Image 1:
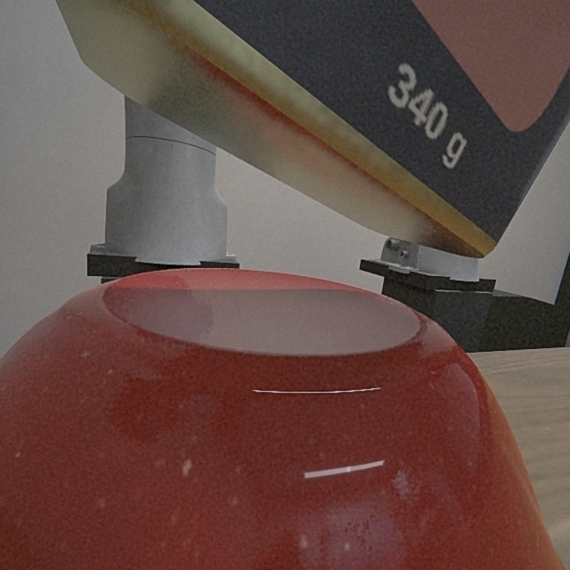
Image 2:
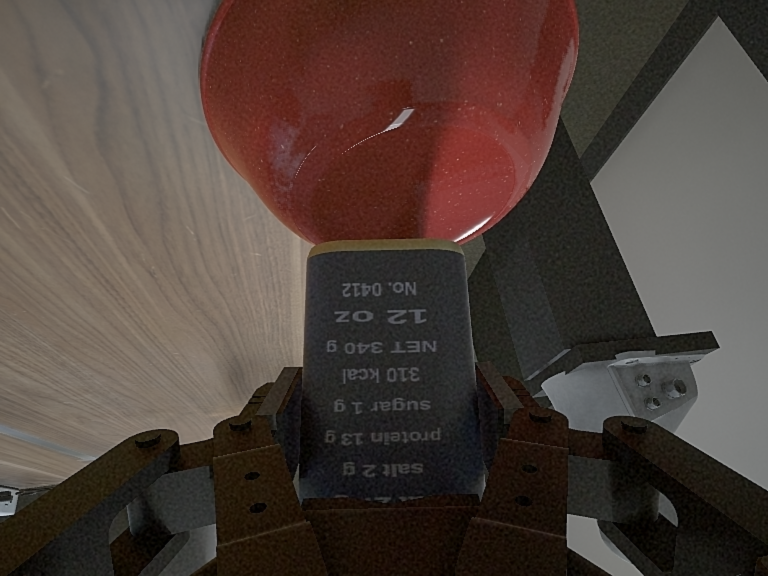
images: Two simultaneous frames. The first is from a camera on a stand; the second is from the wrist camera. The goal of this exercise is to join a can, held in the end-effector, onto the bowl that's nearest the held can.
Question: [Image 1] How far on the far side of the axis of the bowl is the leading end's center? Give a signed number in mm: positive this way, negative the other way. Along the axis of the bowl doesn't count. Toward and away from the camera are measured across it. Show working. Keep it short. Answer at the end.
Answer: Image 1: leading end at (311, 180), bowl at (269, 293)
Image 2: leading end at (384, 275), bowl at (411, 205)
Let g be the gap along the axis, d the offset away from image 1's camera, and s the offset to the right in image 1
s ≈ 7.2 mm
In image 1 it looks 26.3 mm out along the axis: 0.97 g + 0.22 d - 0.01 s = 26.3
In image 2 it looks -15.3 mm across the axis (right is positive): 0.78 d - 0.63 s = -15.3
Solving: g = 30.3 mm, d = -13.8 mm
So: -13.8
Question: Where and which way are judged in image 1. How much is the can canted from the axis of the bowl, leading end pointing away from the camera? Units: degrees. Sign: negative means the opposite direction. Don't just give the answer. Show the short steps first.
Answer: If it were straight, the can would be seen about 99° from end-on
It's seen about 101° from end-on
Its tail end leans 101 - 99 = 2° farther from the camera, so its leading end points closer to the camera
So: -2
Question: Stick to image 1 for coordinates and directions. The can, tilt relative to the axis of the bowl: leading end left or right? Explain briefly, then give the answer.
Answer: Leading end at (311, 180)
30 mm back along its center line: (369, 43)
If it were straight, that would be at (329, 29)
The difference has a component of 41.5 px right
At about 4.8 px/mm, that's 41.5 / 4.8 = 8.6 mm
Its tail end leans asin(8.6 / 30) = 17° that way, so its leading end points left
So: left
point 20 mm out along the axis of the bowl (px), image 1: (277, 224)
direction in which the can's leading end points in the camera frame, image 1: [-0.39, 0.91, 0.16]
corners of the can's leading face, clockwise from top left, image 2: (303, 238), (468, 235), (432, 296), (335, 298)
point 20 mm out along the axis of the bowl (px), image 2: (420, 246)
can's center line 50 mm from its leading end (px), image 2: (388, 413)
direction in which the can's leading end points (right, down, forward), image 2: [-0.02, -0.98, 0.20]
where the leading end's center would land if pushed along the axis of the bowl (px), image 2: (373, 209)
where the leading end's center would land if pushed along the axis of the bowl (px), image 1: (295, 309)
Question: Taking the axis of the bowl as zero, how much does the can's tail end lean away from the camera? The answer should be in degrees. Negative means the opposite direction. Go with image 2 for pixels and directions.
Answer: 15
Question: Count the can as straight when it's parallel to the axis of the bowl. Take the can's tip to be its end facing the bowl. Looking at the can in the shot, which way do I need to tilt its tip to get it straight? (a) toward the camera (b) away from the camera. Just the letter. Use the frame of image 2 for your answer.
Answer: b
